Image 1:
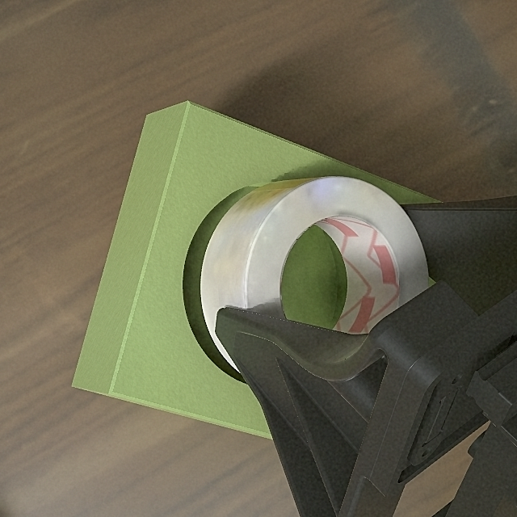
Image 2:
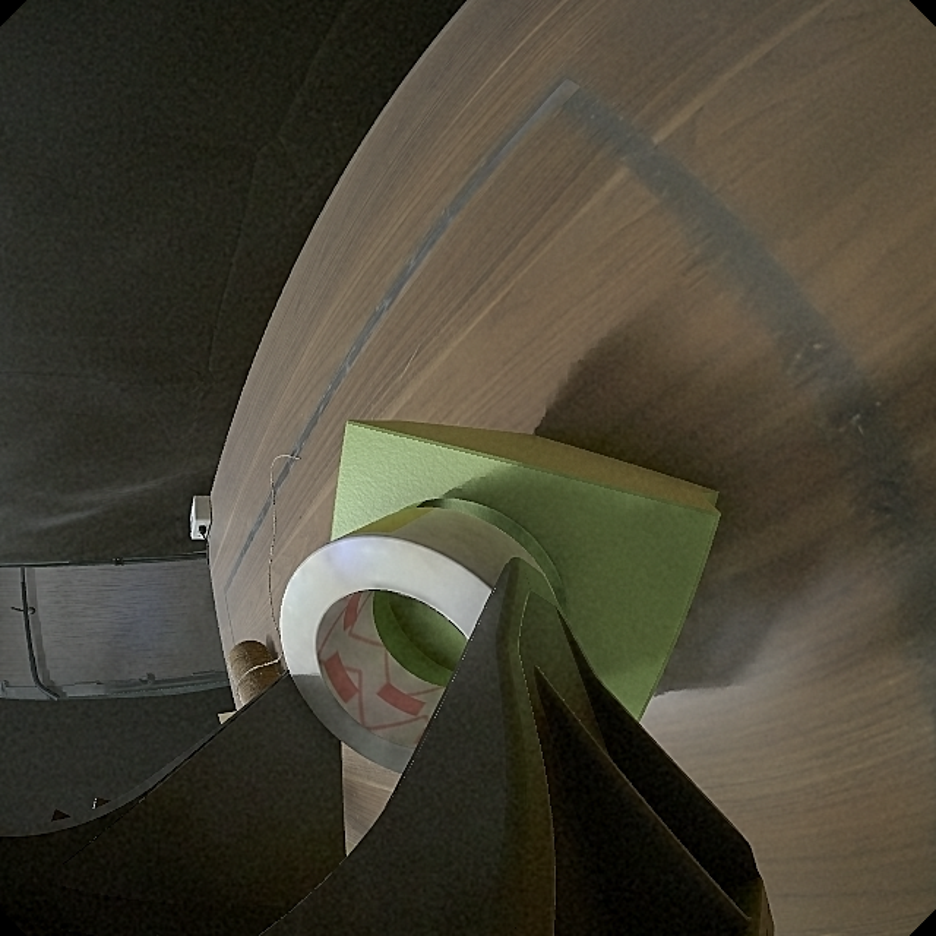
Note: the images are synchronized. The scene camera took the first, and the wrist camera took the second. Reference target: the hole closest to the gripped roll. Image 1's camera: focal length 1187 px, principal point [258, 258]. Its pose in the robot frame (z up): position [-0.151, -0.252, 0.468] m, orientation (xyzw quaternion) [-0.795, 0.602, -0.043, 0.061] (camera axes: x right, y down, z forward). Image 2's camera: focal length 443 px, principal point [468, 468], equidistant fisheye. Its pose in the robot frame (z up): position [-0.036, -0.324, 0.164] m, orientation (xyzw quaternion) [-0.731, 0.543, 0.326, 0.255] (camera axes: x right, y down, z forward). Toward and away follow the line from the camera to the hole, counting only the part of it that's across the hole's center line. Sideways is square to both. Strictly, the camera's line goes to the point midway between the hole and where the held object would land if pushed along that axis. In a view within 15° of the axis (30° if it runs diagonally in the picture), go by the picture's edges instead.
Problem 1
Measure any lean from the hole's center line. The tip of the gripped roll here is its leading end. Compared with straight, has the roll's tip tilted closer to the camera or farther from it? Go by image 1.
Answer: Closer to the camera.
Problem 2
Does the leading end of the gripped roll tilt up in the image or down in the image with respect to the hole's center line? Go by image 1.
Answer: Up
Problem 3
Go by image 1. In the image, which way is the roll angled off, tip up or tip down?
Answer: Tip up
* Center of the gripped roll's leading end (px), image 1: [292, 284]
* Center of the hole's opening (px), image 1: [276, 285]
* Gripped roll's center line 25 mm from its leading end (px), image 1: [336, 287]
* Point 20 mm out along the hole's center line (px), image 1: [307, 284]
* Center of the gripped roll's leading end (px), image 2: [440, 624]
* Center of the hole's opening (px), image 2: [453, 610]
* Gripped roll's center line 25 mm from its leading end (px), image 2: [400, 670]
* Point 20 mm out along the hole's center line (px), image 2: [423, 639]
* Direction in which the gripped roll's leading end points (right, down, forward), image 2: [0.31, -0.12, 0.94]
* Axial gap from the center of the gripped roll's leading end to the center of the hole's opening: 10.0 mm
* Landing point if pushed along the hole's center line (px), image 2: [454, 610]
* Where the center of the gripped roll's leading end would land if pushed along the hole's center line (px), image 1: [277, 285]
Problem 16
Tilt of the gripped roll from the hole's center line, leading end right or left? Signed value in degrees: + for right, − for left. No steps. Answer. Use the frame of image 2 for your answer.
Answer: -3
